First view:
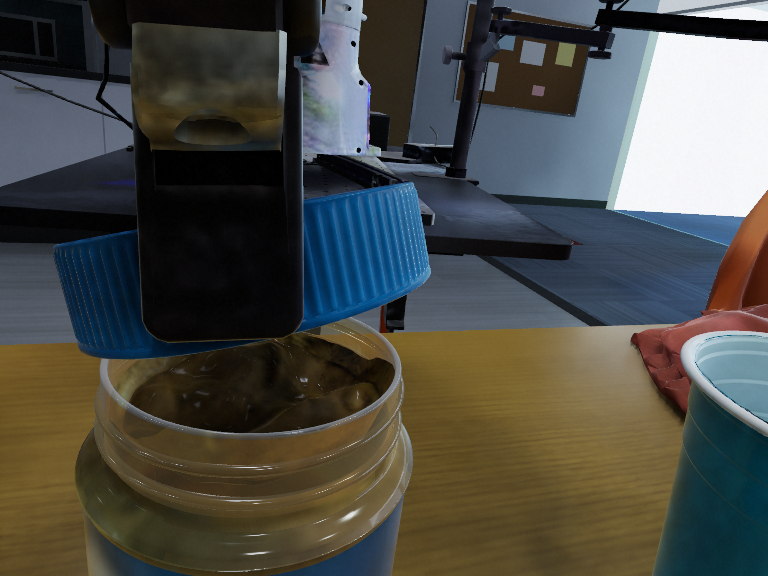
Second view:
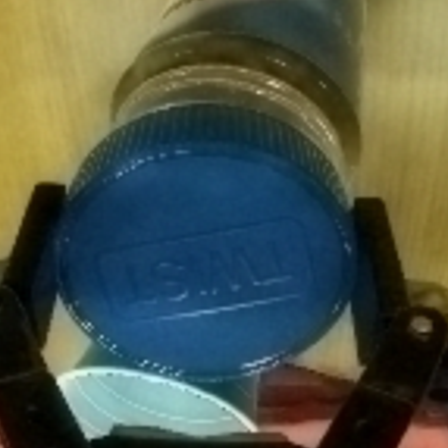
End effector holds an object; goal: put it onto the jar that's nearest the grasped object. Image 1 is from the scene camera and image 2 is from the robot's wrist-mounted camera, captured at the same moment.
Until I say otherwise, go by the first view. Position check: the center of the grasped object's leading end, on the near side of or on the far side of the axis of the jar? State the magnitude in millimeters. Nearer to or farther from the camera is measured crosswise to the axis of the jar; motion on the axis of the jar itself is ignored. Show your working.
The first view: leading end at [265, 299], jar at [260, 350]
The second view: leading end at [206, 231], jar at [214, 197]
Let g be the gap along the axis, d the offset away from the first view's camera, and s the offset to the right in the first view
s ≈ 0.6 mm
In the first view it looks 11.2 mm out along the axis: 0.89 g + 0.45 d = 11.2
In the second view it looks 0.6 mm across the axis (right is positive): 0.99 d + 0.16 s = 0.6
Solving: g = 12.3 mm, d = 0.5 mm
Answer: 0.5 mm to the far side
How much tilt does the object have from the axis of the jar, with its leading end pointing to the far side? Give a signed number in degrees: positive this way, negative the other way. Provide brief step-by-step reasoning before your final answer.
If it were straight, the object would be seen about 69° from end-on
It's seen about 80° from end-on
Its tail end leans 80 - 69 = 11° to the far side, so its leading end points to the near side
Answer: -11
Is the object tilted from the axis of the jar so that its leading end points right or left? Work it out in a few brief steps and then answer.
Leading end at [265, 299]
10 mm back along its center line: [255, 254]
If it were straight, that would be at [267, 254]
The difference has a component of 12.1 px left
At about 4.84 px/mm, that's 12.1 / 4.84 = 2.5 mm
Its tail end leans asin(2.5 / 10) = 14° that way, so its leading end points right
Answer: right
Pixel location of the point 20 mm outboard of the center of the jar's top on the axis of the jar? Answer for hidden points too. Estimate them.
[264, 265]
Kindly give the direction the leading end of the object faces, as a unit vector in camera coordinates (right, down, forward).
[0.17, 0.97, 0.19]
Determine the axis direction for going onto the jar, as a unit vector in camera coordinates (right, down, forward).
[-0.12, 0.94, 0.33]
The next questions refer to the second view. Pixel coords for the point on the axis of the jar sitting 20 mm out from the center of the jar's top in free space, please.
[196, 251]
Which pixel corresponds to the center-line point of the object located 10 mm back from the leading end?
[205, 253]
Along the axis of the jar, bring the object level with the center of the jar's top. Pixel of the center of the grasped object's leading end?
[216, 198]
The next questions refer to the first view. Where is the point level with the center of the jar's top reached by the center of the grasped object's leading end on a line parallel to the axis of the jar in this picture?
[263, 349]
